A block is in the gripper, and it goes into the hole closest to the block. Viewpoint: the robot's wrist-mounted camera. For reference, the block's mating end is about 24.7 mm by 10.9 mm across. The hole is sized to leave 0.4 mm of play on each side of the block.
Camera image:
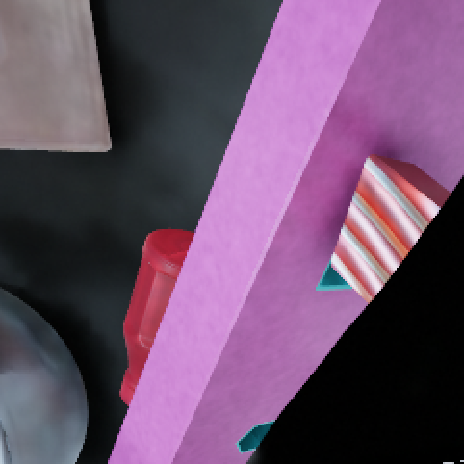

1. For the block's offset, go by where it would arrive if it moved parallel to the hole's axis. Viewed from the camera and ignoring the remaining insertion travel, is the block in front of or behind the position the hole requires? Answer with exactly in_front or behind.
in_front
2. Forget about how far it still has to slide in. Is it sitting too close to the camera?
Yes
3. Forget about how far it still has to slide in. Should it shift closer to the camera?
No
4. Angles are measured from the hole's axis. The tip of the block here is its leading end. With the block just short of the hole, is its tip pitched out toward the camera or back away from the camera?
Back away from the camera
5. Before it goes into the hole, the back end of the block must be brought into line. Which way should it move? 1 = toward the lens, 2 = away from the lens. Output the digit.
2
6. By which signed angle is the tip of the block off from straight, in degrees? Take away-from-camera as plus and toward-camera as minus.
+9°
